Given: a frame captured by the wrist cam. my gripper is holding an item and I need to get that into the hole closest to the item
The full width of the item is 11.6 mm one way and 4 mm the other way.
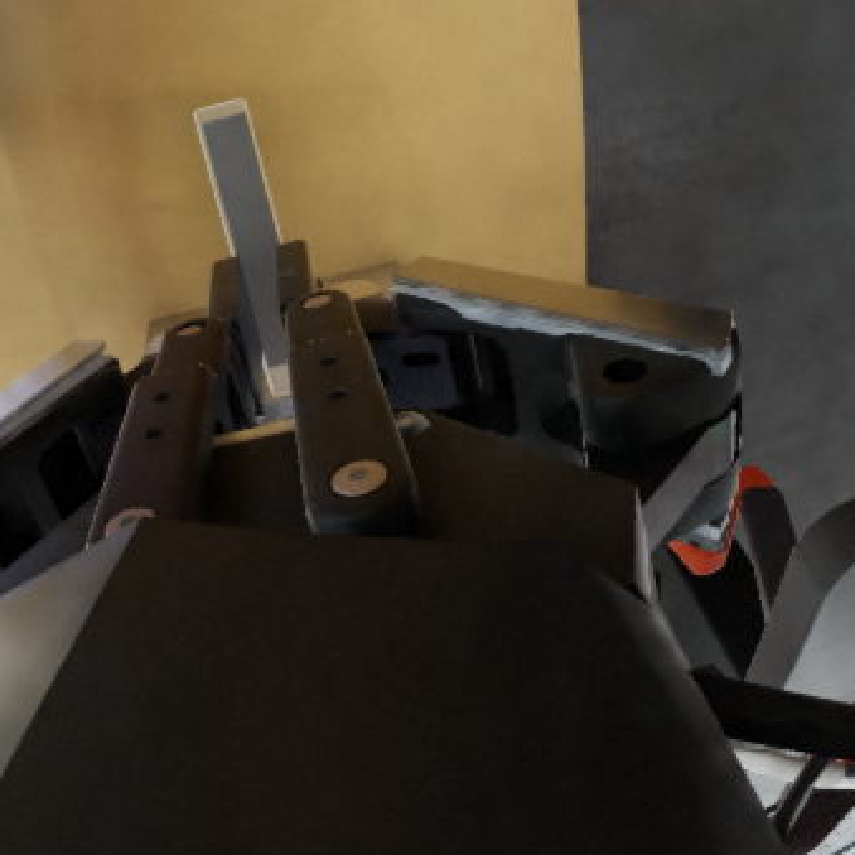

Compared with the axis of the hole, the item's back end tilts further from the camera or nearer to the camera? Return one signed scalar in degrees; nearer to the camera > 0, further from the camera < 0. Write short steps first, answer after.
If it were straight, the item would be seen about 54° from end-on
It's seen about 67° from end-on
Its back end leans 67 - 54 = 13° further from the camera, so its leading end points nearer to the camera
Answer: -13
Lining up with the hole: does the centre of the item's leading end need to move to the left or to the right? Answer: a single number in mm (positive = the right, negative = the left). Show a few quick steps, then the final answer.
Leading end at (296, 390), hole at (285, 407)
Gap along the axis ≈ 3.6 mm
Pushed straight in, it lands at (300, 401)
Its miss has a component of 16.0 px to the right
Scale that way ≈ 4.19 px/mm
Offset = 16.0 / 4.19 = 3.8 mm
Answer: -3.8
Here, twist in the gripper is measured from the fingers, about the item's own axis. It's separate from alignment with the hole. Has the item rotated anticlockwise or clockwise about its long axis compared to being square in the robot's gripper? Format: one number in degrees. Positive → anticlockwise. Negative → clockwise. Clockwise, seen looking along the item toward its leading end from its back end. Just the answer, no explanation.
-1
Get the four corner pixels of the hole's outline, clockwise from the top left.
(255, 405), (314, 391), (317, 409), (256, 423)
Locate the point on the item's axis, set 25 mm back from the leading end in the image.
(269, 292)
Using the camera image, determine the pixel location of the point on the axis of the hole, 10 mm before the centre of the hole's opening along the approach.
(274, 374)
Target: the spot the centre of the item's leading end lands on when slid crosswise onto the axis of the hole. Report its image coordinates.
(281, 396)
